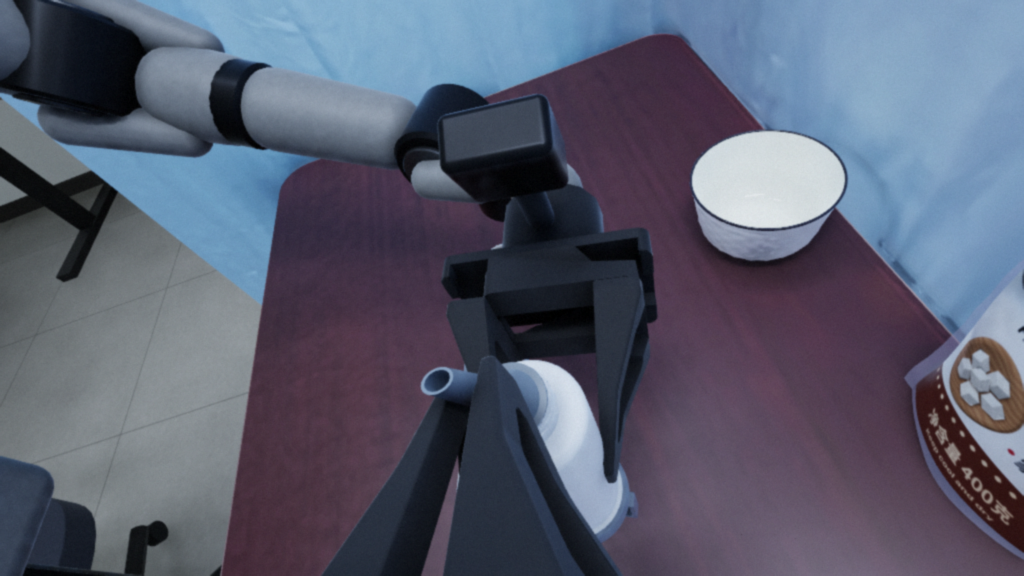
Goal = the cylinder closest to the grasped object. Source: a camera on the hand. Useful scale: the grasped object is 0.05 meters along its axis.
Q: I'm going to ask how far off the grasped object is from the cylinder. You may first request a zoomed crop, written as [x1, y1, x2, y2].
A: [280, 190, 590, 500]
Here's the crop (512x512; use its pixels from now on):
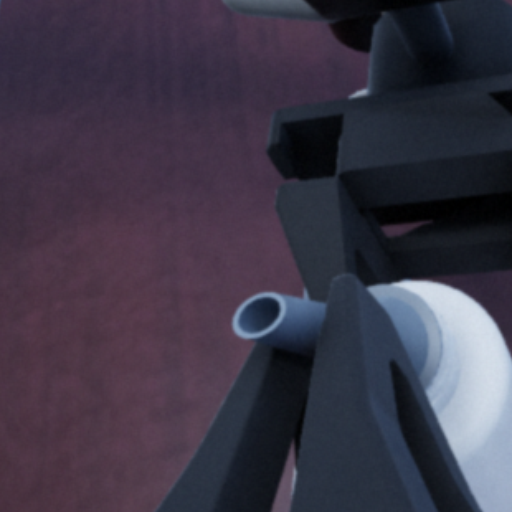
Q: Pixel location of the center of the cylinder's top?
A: x=384, y=345
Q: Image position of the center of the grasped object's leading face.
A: x=383, y=346
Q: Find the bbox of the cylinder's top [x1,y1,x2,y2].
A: [323, 286, 447, 409]
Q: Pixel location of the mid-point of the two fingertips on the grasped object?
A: x=333, y=305
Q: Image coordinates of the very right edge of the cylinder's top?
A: x=447, y=338
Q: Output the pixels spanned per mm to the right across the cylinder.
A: 5.0
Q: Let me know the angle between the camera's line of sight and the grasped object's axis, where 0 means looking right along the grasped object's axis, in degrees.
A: 21
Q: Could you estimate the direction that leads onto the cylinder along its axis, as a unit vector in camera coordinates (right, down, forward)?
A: [0.27, 0.56, 0.78]
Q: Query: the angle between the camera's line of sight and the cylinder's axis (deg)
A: 27
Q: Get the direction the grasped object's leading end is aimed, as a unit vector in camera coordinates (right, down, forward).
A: [0.35, 0.29, 0.89]
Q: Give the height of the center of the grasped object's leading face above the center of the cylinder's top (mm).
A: 7
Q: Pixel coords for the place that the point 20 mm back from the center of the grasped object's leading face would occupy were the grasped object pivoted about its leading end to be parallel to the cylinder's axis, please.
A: x=351, y=300
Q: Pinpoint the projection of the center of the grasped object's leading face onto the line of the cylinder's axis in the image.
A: x=374, y=331
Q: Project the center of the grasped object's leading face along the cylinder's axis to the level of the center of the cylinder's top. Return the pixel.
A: x=392, y=359
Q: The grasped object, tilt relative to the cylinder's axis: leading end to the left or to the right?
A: right
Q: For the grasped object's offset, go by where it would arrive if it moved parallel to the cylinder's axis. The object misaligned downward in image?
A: Yes
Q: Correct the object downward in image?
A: No
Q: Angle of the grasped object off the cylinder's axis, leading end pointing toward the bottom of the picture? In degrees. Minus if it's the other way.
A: -16
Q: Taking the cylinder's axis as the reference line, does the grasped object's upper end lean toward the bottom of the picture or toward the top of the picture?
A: down
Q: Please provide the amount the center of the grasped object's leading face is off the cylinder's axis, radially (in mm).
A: 4
